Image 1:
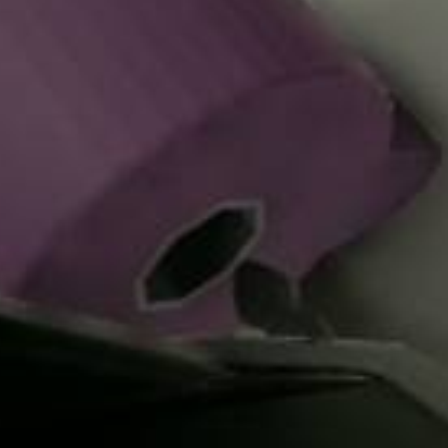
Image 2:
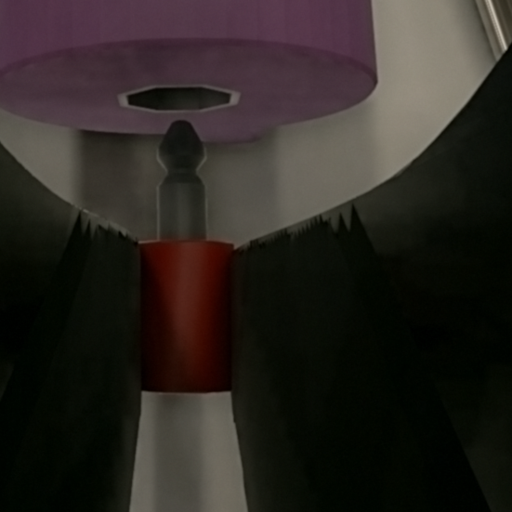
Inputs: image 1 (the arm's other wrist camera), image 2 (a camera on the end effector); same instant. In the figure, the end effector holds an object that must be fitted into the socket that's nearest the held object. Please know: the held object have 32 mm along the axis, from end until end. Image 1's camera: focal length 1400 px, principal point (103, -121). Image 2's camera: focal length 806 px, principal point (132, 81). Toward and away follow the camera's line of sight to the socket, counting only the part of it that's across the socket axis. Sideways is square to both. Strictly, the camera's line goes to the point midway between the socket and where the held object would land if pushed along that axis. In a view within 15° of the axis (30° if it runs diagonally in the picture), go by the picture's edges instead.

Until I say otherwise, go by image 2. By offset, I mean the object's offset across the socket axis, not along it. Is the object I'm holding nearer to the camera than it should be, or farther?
It's farther than it should be.
